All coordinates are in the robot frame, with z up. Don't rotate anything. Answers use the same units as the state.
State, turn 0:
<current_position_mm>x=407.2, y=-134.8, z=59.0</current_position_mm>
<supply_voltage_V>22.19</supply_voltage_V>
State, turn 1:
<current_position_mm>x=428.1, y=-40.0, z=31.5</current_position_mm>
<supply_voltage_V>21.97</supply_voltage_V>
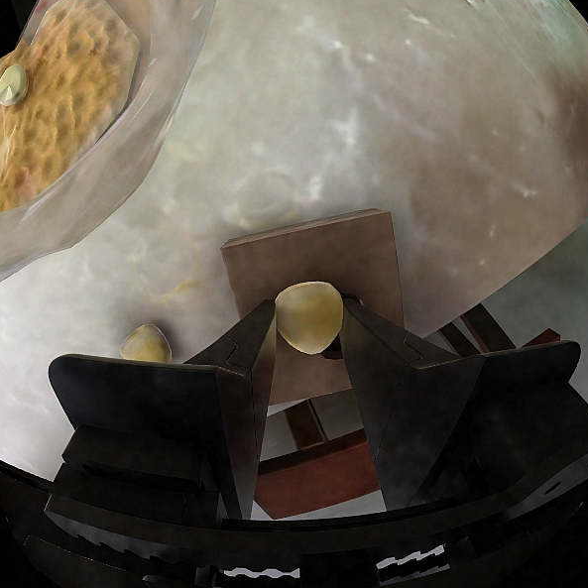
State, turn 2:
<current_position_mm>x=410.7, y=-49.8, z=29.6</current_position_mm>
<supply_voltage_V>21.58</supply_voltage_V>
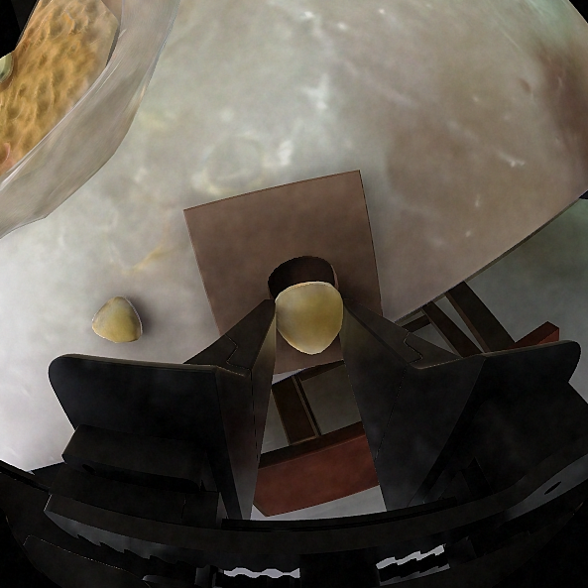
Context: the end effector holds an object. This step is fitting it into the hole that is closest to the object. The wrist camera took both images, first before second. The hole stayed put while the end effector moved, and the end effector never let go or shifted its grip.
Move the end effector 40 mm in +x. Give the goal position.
x=450.7, y=-49.8, z=29.6
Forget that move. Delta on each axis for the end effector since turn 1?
x=-17.4, y=-9.8, z=-1.9
